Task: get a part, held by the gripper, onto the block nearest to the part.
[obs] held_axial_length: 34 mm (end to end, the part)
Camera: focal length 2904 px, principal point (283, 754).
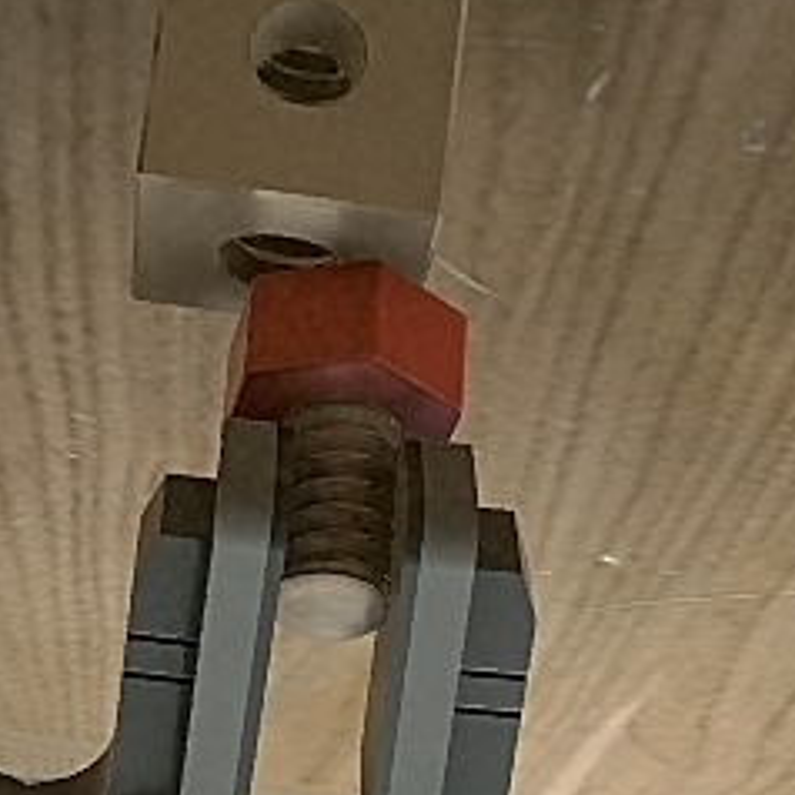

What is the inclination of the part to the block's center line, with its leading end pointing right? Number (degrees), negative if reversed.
-2

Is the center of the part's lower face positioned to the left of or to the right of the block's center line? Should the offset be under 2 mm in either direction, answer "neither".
right

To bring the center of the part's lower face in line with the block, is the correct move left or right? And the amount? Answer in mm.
8 mm left

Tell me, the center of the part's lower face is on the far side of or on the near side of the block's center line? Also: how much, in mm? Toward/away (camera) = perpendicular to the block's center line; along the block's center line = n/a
5 mm to the far side

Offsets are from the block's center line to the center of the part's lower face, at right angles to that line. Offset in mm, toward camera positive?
-5 mm

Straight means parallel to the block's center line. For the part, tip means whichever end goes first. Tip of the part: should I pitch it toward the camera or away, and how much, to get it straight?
Toward, 14°

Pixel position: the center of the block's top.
(279, 263)

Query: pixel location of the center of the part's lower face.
(347, 330)

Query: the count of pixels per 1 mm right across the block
10.0

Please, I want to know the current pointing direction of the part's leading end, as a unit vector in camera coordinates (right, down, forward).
[0.07, -0.88, 0.47]

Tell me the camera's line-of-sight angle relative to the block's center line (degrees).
66

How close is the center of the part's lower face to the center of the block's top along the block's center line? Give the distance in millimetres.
4 mm

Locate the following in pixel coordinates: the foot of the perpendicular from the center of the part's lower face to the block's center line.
(274, 302)

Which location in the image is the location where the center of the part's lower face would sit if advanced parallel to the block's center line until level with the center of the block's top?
(351, 292)

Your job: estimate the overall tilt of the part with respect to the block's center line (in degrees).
14
